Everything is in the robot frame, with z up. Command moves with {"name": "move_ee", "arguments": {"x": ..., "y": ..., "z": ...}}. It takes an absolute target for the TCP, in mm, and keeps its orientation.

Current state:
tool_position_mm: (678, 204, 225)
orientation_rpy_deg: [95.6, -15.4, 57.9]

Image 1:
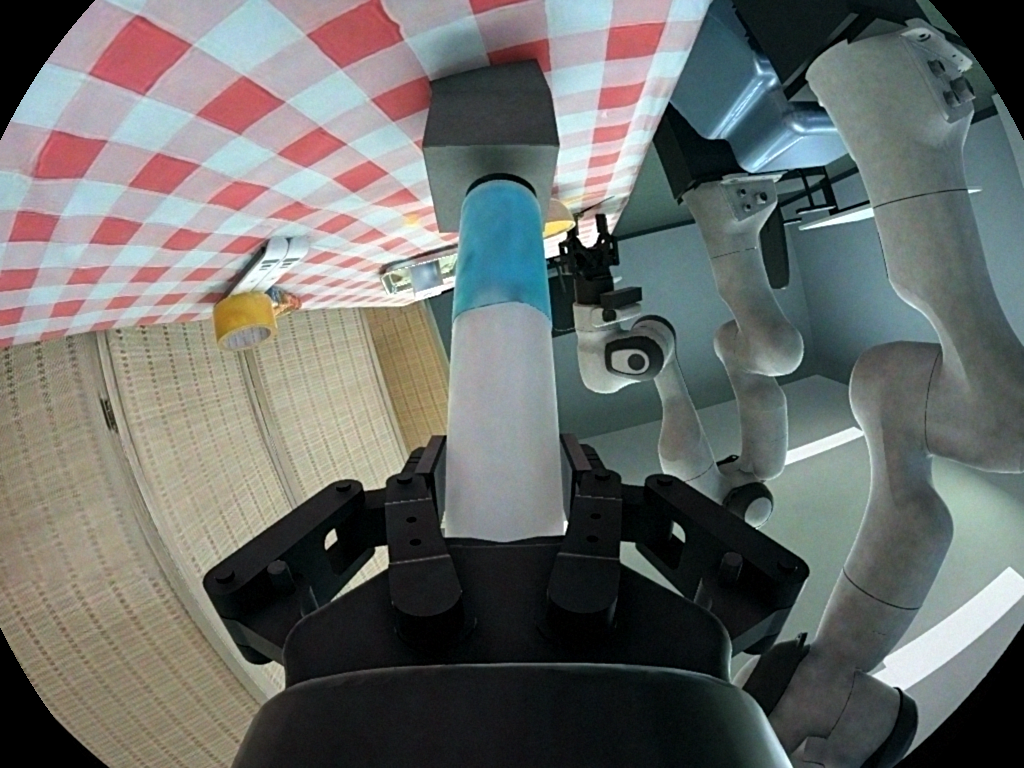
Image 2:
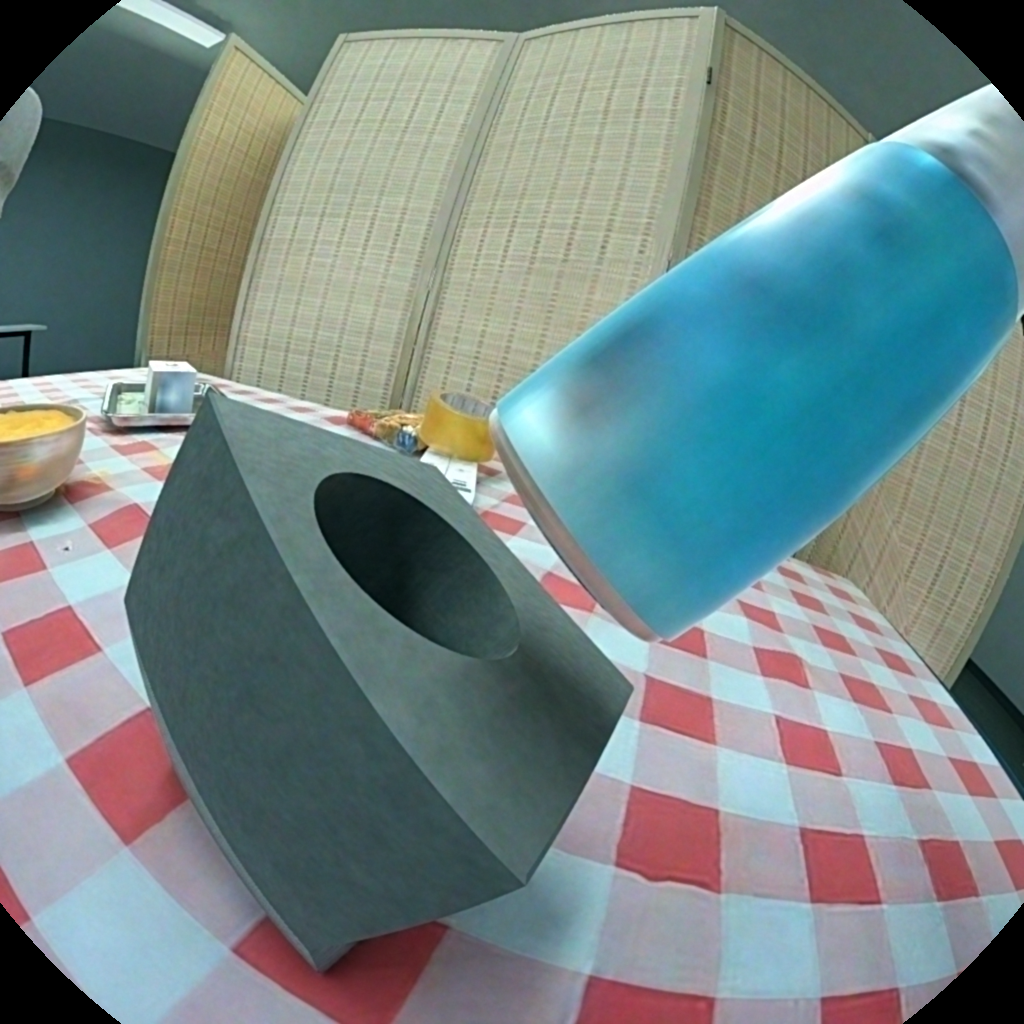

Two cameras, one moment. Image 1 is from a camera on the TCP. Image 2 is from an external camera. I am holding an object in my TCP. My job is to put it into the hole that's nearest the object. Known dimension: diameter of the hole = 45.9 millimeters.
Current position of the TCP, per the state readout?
(678, 204, 225)
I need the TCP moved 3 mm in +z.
{"name": "move_ee", "arguments": {"x": 678, "y": 204, "z": 228}}
